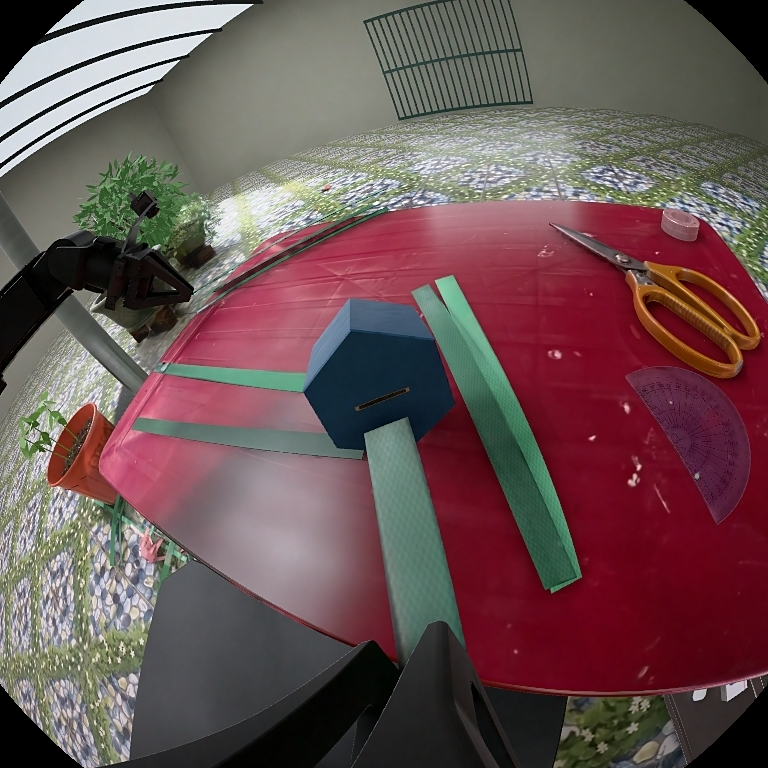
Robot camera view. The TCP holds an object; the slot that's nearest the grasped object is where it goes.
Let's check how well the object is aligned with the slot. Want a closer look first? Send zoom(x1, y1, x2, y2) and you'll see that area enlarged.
zoom(260, 310, 540, 590)
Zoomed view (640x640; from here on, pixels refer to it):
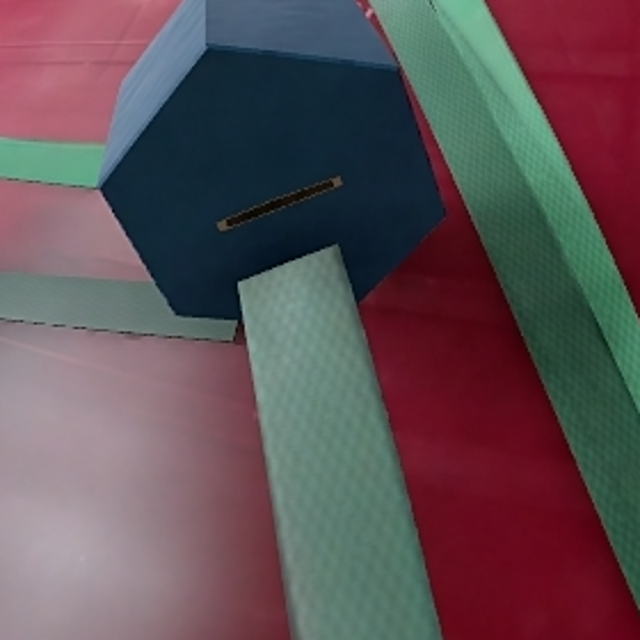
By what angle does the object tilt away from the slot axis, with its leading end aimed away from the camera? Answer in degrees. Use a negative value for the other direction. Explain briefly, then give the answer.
Leading end at [287, 262]
30 mm back along its center line: [317, 440]
If it were straight, that would be at [313, 410]
The difference has a component of 34.0 px away from the camera
At about 5.44 px/mm, that's 34.0 / 5.44 = 6.2 mm
Its rear end leans asin(6.2 / 30) = 12° that way, so its leading end points towards the camera
So: -12
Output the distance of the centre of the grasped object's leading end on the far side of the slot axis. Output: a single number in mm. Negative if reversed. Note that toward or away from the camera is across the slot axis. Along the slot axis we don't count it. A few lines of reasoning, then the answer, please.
Leading end at [287, 262], slot at [278, 203]
Gap along the axis ≈ 5.8 mm
Pushed straight in, it lands at [284, 240]
Its miss has a component of 37.0 px away from the camera
Scale that way ≈ 5.53 px/mm
Offset = 37.0 / 5.53 = 6.7 mm
So: +6.7
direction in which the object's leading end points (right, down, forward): [-0.12, -0.65, 0.75]
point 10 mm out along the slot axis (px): [285, 241]
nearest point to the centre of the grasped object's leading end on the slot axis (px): [282, 224]
